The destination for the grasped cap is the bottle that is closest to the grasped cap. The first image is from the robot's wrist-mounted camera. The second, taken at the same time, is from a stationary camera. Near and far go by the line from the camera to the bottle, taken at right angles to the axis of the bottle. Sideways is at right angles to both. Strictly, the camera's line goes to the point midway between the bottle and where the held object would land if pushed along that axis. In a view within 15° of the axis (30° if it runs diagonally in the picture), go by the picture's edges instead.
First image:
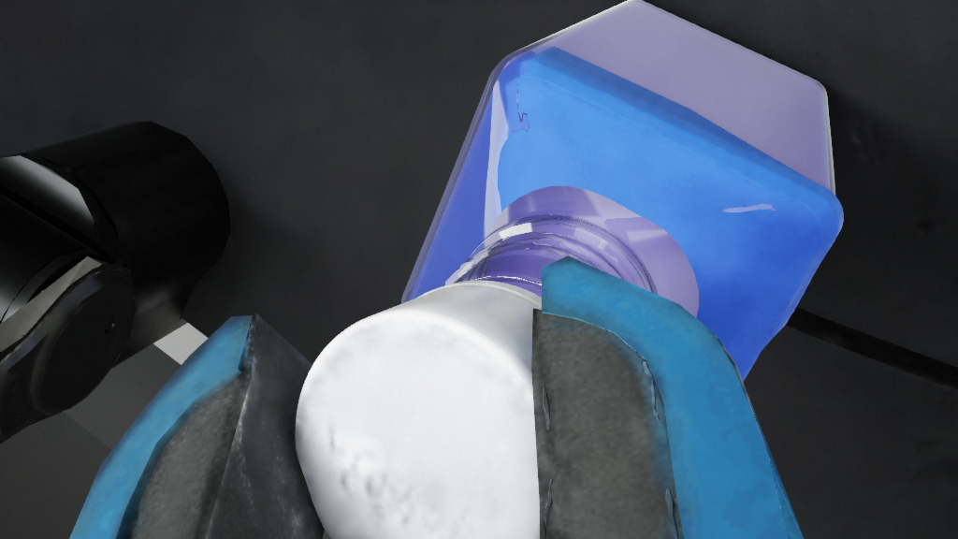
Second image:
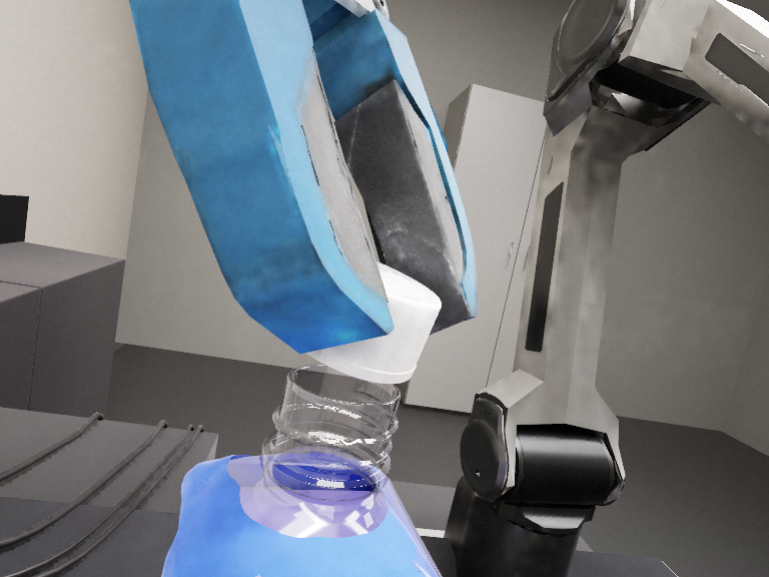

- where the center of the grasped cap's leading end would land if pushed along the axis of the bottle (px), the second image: (343, 377)
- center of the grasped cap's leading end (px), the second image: (349, 345)
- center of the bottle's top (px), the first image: (513, 368)
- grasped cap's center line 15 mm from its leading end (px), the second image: (369, 300)
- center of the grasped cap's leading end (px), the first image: (487, 411)

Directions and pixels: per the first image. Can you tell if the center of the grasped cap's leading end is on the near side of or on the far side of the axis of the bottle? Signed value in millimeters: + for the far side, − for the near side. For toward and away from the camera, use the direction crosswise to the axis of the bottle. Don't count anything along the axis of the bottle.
+2.8

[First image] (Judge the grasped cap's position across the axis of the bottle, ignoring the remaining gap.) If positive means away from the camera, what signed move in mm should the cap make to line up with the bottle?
-2.8 mm
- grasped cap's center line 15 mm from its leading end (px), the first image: (443, 440)
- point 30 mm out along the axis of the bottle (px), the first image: (446, 468)
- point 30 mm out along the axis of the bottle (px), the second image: (364, 281)
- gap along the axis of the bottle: 10.0 mm

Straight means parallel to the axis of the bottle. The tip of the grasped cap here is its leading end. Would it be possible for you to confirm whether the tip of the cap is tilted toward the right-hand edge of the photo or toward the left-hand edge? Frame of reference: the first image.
It is tilted toward the right-hand edge.

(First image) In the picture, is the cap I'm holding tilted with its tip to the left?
No
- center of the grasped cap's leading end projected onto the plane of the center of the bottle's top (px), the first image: (506, 381)
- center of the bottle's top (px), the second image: (345, 381)

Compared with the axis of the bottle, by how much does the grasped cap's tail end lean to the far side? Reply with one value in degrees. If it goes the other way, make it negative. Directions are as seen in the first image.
-8.1

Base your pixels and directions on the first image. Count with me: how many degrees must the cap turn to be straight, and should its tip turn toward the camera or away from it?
8.1 degrees, toward the camera.
